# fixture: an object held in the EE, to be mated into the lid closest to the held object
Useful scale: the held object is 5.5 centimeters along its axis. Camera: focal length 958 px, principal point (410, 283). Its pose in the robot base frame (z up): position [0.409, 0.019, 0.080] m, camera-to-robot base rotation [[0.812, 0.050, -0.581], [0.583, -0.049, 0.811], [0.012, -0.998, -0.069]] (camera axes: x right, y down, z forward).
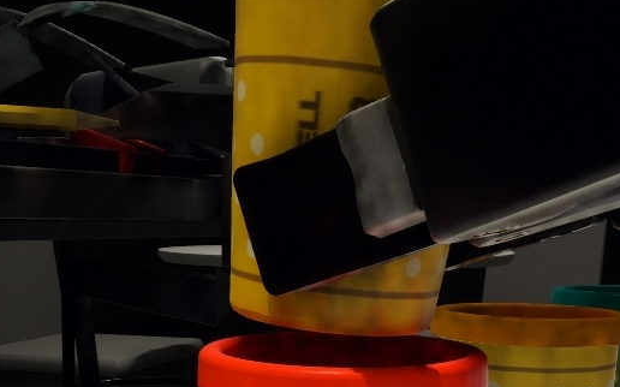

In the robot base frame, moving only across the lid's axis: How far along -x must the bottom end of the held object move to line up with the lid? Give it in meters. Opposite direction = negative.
-0.0062
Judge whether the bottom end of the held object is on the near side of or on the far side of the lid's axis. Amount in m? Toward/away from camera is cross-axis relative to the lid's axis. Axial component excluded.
far side, 0.0064 m
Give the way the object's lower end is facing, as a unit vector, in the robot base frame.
[-0.11, -0.04, -0.99]
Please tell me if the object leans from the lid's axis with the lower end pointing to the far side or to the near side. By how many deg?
far side, 2°
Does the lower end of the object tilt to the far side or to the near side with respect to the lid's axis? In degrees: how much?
far side, 2°
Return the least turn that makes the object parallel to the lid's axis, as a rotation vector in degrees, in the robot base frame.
[2, -6, 0]
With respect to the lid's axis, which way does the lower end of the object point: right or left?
left
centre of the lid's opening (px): (345, 349)
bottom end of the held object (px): (330, 319)
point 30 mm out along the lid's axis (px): (346, 180)
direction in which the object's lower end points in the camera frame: [-0.13, 0.99, 0.10]
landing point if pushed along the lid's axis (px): (330, 344)
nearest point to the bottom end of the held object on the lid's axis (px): (345, 323)
